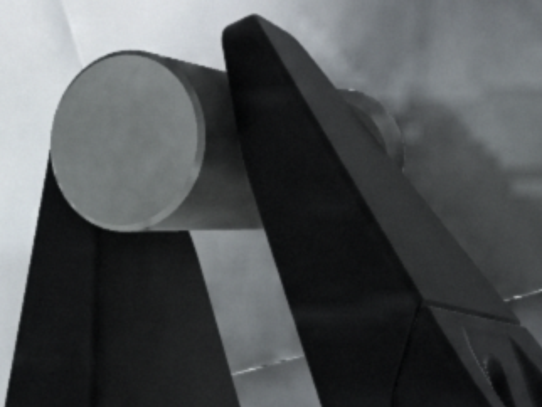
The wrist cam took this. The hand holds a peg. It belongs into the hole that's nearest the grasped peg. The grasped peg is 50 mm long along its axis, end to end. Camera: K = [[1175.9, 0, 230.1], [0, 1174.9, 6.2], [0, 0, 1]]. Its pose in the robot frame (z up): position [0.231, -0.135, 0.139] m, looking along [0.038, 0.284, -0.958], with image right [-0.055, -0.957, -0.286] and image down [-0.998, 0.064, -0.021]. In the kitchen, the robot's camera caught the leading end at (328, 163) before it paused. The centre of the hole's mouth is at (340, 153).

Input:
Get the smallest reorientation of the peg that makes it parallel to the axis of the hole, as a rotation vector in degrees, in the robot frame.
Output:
[9, -9, 0]
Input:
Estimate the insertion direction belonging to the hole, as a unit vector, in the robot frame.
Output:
[0.00, 0.00, -1.00]
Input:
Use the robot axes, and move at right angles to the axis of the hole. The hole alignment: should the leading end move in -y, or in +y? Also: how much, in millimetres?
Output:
-y, 0.2 mm
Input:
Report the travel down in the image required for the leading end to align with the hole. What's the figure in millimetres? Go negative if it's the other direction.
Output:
-0.6
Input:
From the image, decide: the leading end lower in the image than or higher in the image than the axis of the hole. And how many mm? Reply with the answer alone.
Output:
lower, 0.6 mm
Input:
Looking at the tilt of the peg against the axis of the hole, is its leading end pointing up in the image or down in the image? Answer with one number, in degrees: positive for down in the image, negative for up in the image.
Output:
8
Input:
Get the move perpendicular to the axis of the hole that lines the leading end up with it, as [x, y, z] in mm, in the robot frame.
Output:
[0.6, -0.2, 0.0]
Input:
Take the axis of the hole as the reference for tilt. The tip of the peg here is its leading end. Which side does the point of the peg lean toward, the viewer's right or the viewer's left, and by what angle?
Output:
The viewer's right, 10°
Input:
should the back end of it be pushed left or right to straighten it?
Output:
right
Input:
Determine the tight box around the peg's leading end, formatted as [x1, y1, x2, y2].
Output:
[270, 99, 389, 228]
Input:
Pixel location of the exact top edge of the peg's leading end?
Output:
(331, 99)
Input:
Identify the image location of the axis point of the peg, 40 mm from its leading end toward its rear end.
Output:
(174, 145)
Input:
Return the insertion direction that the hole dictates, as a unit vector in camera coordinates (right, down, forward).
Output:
[0.29, 0.02, 0.96]
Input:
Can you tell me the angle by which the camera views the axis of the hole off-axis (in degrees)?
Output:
13°
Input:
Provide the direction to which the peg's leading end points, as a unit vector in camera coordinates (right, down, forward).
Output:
[0.44, 0.16, 0.88]
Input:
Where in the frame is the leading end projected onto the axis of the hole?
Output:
(329, 158)
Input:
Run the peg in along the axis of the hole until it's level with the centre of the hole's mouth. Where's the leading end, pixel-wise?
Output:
(339, 157)
